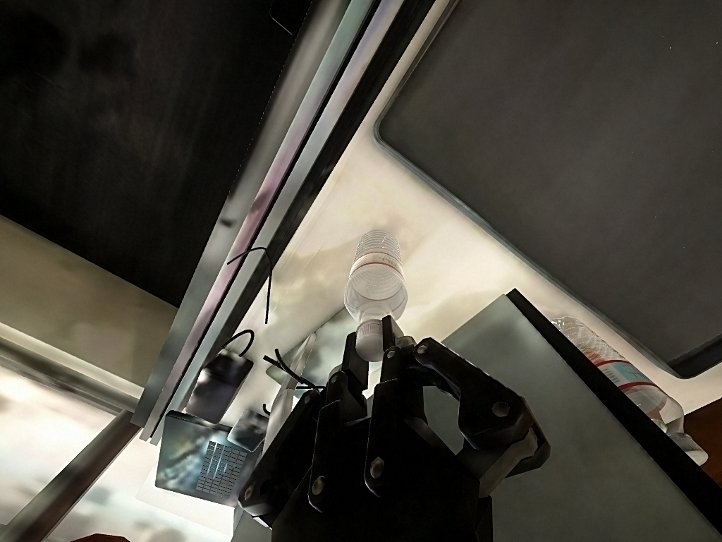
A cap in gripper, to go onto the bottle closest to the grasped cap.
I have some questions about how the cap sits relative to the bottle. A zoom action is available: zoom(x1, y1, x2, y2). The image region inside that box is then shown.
zoom(330, 290, 430, 390)
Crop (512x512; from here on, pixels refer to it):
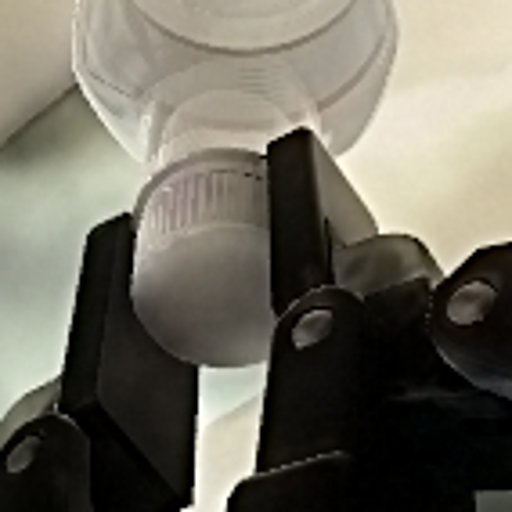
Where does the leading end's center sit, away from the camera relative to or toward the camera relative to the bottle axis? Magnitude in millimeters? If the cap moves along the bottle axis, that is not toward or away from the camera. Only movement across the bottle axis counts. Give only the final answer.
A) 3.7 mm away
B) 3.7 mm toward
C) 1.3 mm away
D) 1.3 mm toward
B
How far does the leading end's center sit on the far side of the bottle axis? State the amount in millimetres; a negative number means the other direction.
-3.7
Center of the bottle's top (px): [225, 198]
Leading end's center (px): [225, 222]
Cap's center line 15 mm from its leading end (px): [225, 294]
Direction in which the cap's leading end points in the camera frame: [0.05, -0.43, 0.90]
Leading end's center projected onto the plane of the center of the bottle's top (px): [228, 178]
